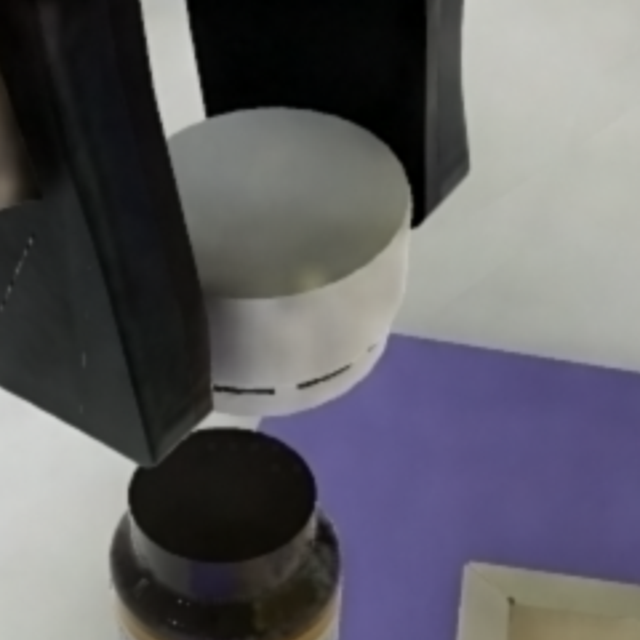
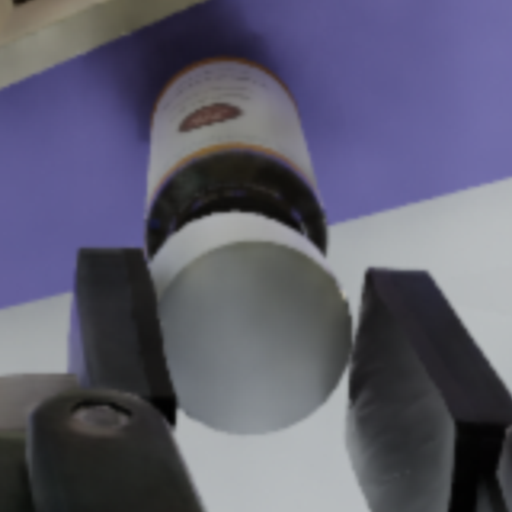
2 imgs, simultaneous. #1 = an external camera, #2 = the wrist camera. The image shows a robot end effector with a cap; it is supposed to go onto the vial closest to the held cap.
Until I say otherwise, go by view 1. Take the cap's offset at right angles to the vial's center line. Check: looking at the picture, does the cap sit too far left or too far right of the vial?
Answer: Too far right
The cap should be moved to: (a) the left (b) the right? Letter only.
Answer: a
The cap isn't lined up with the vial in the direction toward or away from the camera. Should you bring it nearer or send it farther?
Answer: Farther
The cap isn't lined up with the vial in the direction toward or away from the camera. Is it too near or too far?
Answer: Too near
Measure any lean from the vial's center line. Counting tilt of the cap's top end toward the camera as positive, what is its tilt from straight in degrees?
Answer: 8°
